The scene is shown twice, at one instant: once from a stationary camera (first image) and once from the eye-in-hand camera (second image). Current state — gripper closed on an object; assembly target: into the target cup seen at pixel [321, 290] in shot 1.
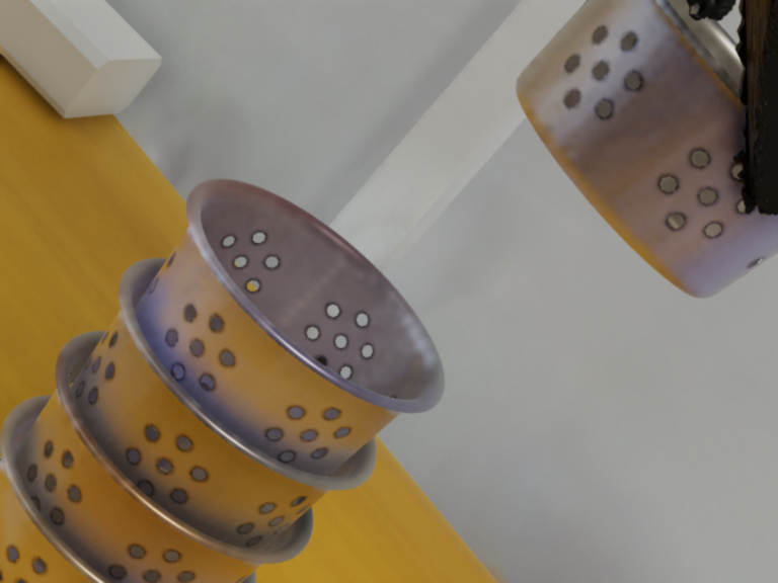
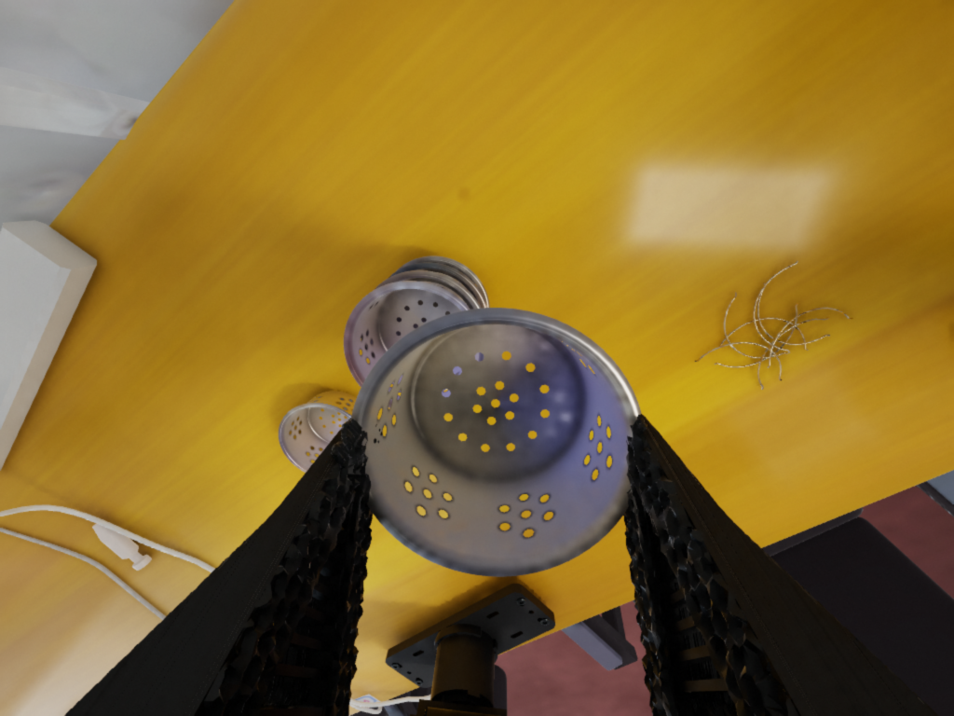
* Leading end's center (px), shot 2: (495, 402)
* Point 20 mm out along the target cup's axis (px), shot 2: (406, 369)
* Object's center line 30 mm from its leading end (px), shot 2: (494, 445)
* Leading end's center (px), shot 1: (609, 191)
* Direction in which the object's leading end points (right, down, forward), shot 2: [0.05, -0.26, 0.96]
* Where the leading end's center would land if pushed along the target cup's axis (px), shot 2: (496, 332)
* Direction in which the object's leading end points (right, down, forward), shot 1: [-0.72, 0.64, 0.27]
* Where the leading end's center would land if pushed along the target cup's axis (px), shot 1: (396, 423)
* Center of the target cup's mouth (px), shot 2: (414, 352)

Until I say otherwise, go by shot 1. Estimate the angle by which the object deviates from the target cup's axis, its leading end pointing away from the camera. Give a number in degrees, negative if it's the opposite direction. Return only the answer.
-4
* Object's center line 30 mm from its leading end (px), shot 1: (721, 93)

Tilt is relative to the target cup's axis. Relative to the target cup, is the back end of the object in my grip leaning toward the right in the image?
Yes

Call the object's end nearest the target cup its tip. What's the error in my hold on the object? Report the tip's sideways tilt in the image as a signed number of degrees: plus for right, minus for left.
-7°

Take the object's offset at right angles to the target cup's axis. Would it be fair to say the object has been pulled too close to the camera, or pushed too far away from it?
pulled

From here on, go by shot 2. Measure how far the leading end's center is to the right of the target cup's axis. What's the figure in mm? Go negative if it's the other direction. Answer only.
37.2
